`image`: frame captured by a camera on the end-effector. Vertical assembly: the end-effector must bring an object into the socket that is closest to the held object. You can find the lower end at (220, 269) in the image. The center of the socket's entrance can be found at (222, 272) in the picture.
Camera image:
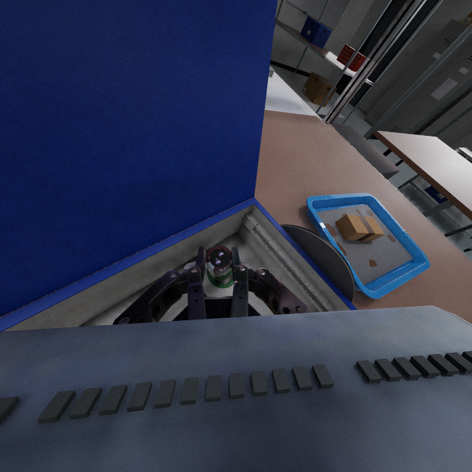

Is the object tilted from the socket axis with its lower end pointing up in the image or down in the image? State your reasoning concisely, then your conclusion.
Lower end at (220, 269)
50 mm back along its center line: (219, 256)
If it were straight, that would be at (231, 255)
The difference has a component of 2.3 px down in the image
At about 0.83 px/mm, that's 2.3 / 0.83 = 2.8 mm
Its upper end leans asin(2.8 / 50) = 3° that way, so its lower end points up in the image
So: up

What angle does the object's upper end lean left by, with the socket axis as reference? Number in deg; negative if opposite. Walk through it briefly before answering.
Lower end at (220, 269)
50 mm back along its center line: (219, 256)
If it were straight, that would be at (231, 255)
The difference has a component of 11.7 px left
At about 0.89 px/mm, that's 11.7 / 0.89 = 13.1 mm
Its upper end leans asin(13.1 / 50) = 15° that way, so its lower end points right
So: +15
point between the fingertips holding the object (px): (219, 254)
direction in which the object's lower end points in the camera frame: [-0.06, 0.47, 0.88]

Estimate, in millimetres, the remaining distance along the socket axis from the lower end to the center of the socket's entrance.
Can't tell exactly from this far: about 0 to 14 mm. A closer look would help.
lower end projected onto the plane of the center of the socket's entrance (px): (219, 271)
